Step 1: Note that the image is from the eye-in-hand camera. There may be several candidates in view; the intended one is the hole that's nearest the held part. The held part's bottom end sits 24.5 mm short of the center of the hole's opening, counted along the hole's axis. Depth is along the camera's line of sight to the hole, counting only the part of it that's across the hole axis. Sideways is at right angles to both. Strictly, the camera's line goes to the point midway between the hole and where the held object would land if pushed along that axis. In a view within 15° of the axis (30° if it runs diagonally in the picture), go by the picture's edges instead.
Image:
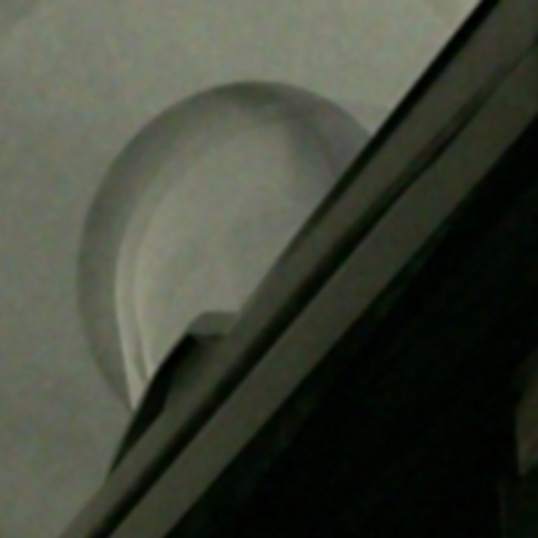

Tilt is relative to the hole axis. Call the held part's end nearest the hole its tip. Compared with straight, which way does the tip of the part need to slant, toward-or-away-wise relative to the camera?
Toward the camera

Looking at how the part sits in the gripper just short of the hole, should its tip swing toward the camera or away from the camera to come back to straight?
Its tip should swing 15° toward the camera.

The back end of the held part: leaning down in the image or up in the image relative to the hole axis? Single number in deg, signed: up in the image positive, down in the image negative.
-22

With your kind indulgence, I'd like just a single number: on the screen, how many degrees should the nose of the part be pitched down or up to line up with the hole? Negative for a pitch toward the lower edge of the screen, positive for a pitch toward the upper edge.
-22°

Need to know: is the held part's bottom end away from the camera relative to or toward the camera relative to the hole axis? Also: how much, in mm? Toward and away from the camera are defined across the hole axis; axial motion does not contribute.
0 mm
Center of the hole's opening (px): (253, 264)
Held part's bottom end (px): (315, 286)
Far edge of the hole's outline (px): (400, 314)
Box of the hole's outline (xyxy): [76, 80, 410, 449]
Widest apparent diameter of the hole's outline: 373 px
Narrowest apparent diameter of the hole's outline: 328 px
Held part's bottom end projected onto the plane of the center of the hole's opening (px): (251, 264)
